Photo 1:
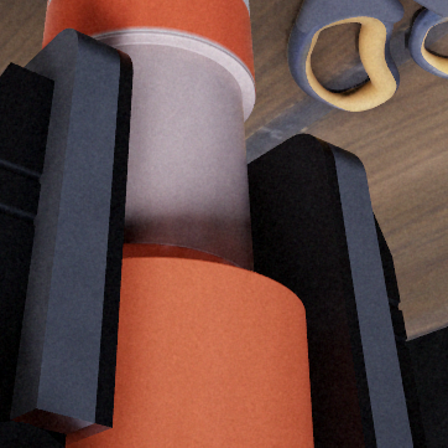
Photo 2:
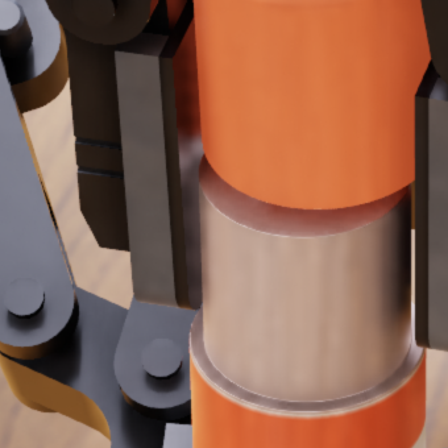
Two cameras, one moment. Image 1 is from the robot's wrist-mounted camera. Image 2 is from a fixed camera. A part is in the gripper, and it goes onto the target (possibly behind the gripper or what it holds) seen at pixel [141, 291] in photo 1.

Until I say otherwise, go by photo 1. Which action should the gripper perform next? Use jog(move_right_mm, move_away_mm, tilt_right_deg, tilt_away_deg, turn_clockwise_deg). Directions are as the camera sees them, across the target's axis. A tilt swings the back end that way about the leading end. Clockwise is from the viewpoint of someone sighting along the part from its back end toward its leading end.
jog(-2.9, 2.3, 2, -1, 0)
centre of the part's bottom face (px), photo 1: x=170, y=310
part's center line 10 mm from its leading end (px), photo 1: x=166, y=418
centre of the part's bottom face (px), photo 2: x=322, y=133
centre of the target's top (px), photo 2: x=305, y=170
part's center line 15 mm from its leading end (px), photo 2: x=317, y=26
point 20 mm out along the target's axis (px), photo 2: x=302, y=24
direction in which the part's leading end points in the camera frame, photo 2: [0.01, 0.75, 0.67]
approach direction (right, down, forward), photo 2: [-0.01, 0.76, 0.65]
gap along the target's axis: 3 mm
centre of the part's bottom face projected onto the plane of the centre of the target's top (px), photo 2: x=322, y=153
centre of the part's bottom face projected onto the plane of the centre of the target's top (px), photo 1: x=170, y=283
